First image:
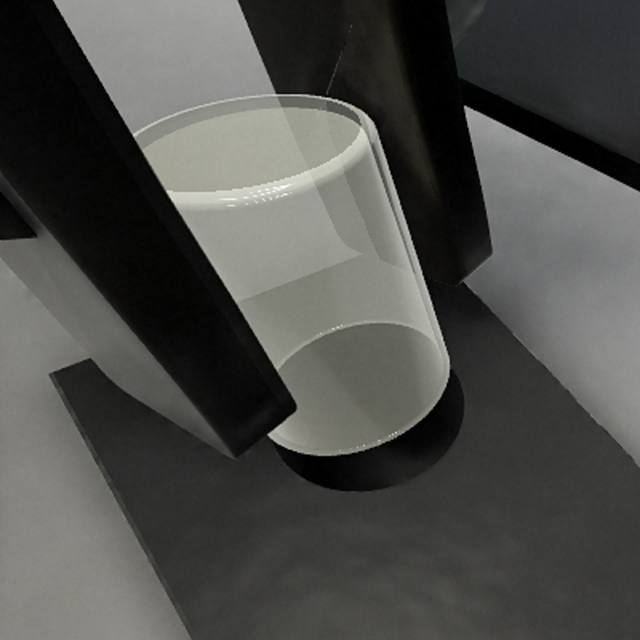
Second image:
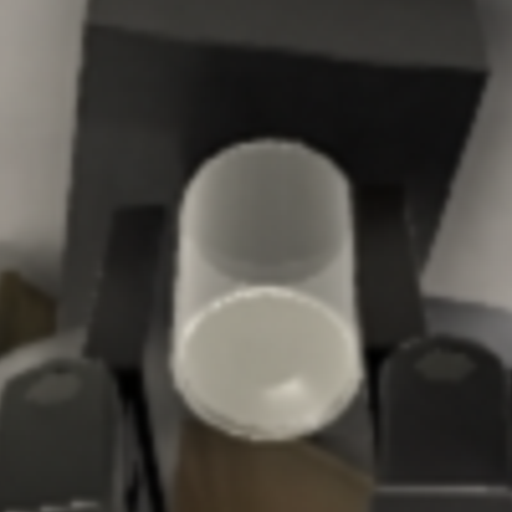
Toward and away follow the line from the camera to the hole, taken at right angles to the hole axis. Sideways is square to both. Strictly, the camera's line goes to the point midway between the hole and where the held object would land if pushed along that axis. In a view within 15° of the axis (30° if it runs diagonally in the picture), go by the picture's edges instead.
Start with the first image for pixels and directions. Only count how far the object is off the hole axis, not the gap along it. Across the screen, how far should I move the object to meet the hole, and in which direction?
1.1 mm to the right
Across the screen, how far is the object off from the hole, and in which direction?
1.1 mm to the left
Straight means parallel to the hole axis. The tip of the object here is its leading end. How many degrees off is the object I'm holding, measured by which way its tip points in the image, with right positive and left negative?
8°
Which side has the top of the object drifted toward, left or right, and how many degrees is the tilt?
Left, 8°
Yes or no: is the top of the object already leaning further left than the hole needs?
yes
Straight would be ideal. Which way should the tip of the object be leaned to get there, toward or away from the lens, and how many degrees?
Away from the lens, 12°
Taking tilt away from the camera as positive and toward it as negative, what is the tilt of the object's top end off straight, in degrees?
+12°
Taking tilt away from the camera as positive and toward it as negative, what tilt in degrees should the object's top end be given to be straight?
-12°
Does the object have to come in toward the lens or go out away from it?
in
